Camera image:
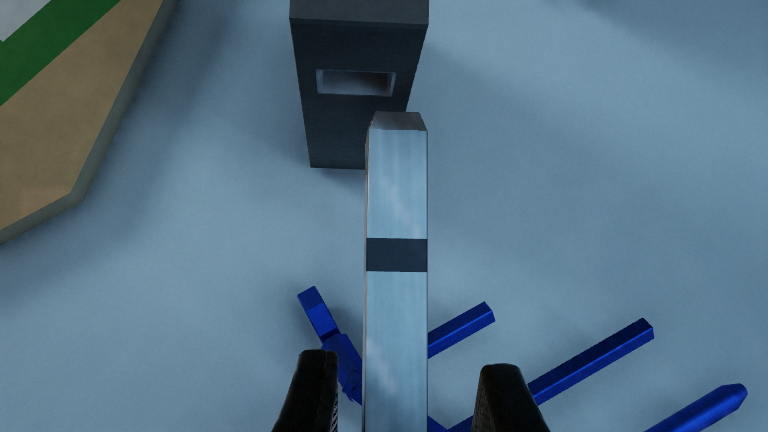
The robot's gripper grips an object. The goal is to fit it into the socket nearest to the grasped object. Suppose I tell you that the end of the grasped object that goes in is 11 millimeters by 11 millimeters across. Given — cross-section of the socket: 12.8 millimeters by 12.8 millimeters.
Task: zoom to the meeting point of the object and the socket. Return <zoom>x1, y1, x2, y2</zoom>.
<zoom>280, 0, 580, 300</zoom>
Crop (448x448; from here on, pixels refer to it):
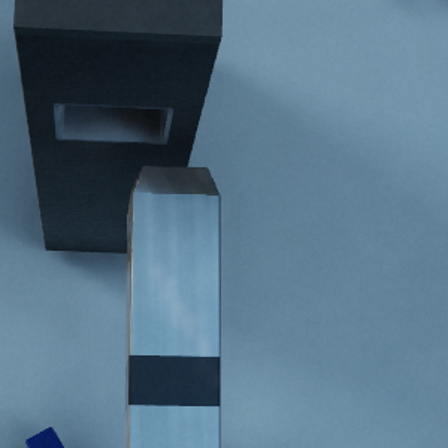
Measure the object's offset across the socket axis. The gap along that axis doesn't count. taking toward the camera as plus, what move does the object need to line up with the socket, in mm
+8.3 mm
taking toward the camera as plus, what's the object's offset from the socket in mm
-8.3 mm
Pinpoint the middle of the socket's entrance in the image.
(112, 124)
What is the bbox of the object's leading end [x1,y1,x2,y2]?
[134, 163, 212, 186]
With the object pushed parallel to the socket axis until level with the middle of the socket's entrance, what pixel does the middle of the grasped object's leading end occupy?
(173, 147)
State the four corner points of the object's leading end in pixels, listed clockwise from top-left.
(138, 163), (212, 165), (205, 186), (134, 184)
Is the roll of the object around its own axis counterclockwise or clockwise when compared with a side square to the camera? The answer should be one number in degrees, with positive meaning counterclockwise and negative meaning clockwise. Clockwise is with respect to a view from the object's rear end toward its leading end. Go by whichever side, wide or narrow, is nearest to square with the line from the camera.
-4
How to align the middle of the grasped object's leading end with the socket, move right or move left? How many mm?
7.6 mm left
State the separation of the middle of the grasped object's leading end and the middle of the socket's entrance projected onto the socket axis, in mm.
3.7
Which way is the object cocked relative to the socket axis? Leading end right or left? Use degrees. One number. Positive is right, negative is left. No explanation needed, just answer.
-1
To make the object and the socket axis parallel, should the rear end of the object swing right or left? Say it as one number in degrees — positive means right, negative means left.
-1
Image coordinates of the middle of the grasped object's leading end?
(172, 175)
